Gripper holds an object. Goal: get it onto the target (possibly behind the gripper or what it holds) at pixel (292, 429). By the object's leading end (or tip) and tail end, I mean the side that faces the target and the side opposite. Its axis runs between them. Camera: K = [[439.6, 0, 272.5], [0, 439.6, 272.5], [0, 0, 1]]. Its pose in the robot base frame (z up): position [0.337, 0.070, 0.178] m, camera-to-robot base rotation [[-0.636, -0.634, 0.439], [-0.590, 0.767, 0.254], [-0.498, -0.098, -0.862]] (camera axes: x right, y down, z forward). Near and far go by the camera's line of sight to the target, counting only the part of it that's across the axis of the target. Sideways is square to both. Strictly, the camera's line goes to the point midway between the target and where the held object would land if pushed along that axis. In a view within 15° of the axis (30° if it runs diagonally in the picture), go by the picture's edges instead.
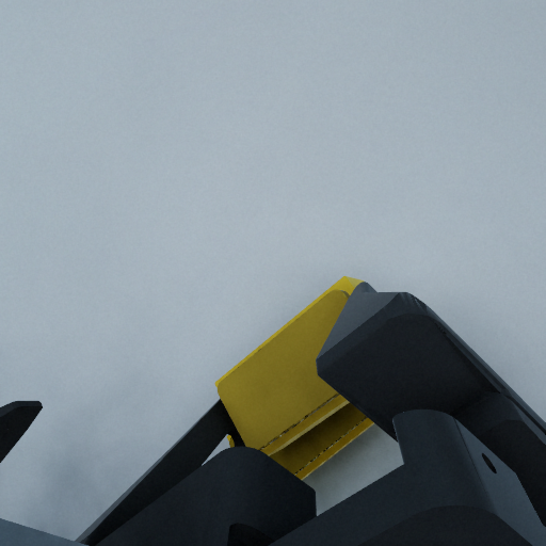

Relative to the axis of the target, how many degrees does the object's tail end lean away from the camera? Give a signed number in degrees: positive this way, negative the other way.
0
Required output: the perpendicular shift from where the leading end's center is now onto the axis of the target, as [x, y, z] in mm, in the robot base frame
[-6.6, 27.2, 0.0]
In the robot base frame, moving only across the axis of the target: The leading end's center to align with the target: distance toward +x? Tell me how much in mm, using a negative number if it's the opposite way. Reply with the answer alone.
-7
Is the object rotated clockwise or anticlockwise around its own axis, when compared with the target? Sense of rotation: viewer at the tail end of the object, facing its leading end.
clockwise
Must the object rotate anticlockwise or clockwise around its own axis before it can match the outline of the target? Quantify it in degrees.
4° anticlockwise
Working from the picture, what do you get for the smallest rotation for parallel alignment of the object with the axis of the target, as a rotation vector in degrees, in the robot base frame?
[0, 1, 0]
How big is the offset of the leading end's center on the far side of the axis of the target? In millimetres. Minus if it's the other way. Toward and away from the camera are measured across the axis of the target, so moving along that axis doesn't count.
-22
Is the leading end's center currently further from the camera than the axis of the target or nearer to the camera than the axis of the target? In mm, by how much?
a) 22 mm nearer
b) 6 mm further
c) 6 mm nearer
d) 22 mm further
a
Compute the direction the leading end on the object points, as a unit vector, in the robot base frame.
[0.01, 0.00, -1.00]
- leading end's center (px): (321, 366)
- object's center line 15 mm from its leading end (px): (304, 370)
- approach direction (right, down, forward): [0.50, 0.10, 0.86]
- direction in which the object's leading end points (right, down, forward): [0.49, 0.09, 0.87]
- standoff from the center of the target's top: 2 mm
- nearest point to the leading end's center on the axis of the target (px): (289, 430)
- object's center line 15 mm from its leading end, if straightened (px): (304, 370)
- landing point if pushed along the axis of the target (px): (324, 366)
